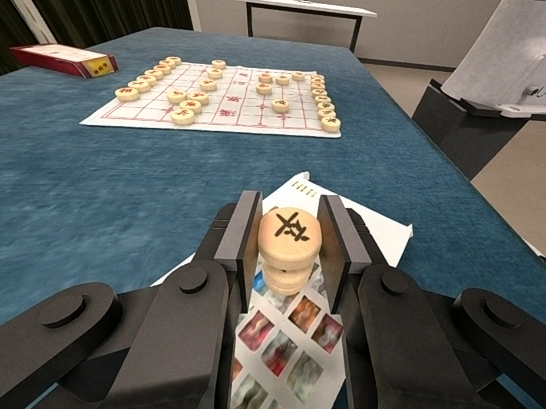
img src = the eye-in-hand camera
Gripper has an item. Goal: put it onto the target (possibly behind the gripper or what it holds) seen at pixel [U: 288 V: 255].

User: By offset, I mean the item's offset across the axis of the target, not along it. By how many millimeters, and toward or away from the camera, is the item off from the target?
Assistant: 3 mm toward the camera.

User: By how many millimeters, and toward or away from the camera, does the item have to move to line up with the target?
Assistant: 3 mm away from the camera.

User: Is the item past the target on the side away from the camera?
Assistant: No

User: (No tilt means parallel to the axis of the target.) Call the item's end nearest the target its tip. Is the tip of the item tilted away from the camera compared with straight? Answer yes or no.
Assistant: no
